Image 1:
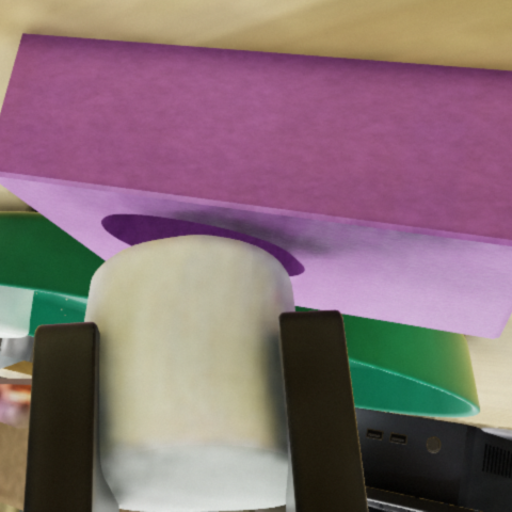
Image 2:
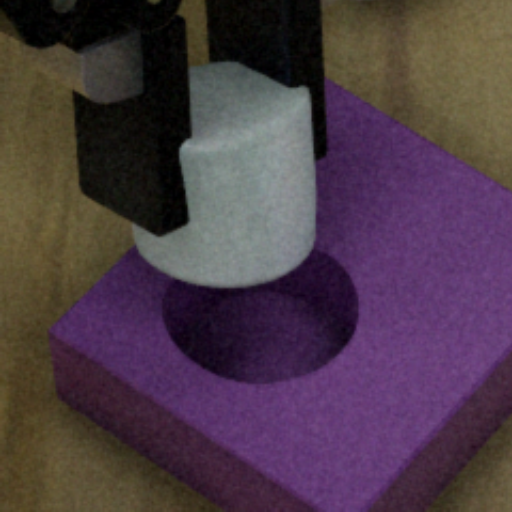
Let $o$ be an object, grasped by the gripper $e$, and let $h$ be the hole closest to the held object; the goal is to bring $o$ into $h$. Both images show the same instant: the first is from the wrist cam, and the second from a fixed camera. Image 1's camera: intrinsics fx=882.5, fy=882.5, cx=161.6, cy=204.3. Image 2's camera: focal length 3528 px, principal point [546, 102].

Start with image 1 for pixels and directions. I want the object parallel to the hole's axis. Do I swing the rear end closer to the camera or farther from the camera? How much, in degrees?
Farther, 19°
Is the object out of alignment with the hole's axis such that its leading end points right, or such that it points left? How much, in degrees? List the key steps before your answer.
Leading end at [193, 279]
20 mm back along its center line: [196, 419]
If it were straight, that would be at [162, 424]
The difference has a component of 31.8 px right
At about 7.74 px/mm, that's 31.8 / 7.74 = 4.1 mm
Its rear end leans asin(4.1 / 20) = 12° that way, so its leading end points left
Final answer: Left, 12°
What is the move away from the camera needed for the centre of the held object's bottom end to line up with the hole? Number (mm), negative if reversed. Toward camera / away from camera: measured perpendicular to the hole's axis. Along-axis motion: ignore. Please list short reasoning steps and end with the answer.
Image 1: leading end at [193, 279], hole at [200, 248]
Image 2: leading end at [226, 251], hole at [260, 309]
Let g be the gap along the axis, d the offset away from image 1's camera, and s the offset to the right in image 1
s ≈ -0.2 mm
In image 1 it looks 4.4 mm out along the axis: 0.98 g + 0.21 d = 4.4
In image 2 it looks 9.9 mm out along the axis: 0.57 g - 0.7 d + 0.44 s = 9.9
Solving: g = 6.4 mm, d = -9.0 mm
Final answer: 9.0
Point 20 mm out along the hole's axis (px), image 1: [172, 380]
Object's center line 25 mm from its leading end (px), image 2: [219, 120]
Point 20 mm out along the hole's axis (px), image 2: [256, 238]
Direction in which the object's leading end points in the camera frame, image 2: [0.00, 0.87, 0.50]
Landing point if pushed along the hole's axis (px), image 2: [228, 273]
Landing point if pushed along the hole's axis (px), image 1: [202, 234]
